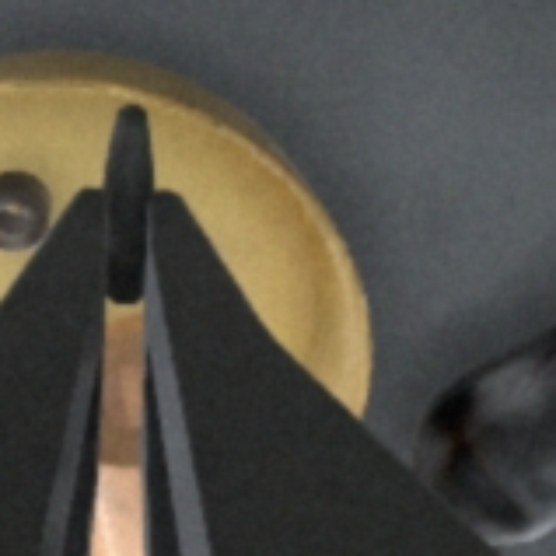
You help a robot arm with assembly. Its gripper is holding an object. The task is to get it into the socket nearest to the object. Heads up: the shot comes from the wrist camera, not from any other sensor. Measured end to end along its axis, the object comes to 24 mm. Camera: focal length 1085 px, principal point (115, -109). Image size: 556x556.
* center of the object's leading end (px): (124, 289)
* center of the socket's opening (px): (132, 395)
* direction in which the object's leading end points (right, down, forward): [-0.02, 0.89, 0.46]
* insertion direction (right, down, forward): [0.12, 0.87, 0.48]
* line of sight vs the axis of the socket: 37°
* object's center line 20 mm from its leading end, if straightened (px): (100, 146)
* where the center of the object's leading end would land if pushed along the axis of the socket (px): (146, 417)
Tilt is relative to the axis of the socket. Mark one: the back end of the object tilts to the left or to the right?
right
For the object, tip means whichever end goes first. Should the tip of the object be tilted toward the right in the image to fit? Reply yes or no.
yes
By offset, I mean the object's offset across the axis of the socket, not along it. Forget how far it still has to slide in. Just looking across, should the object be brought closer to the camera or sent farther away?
farther away
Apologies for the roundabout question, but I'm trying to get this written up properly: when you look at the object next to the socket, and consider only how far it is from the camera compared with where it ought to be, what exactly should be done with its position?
Move it farther from the camera
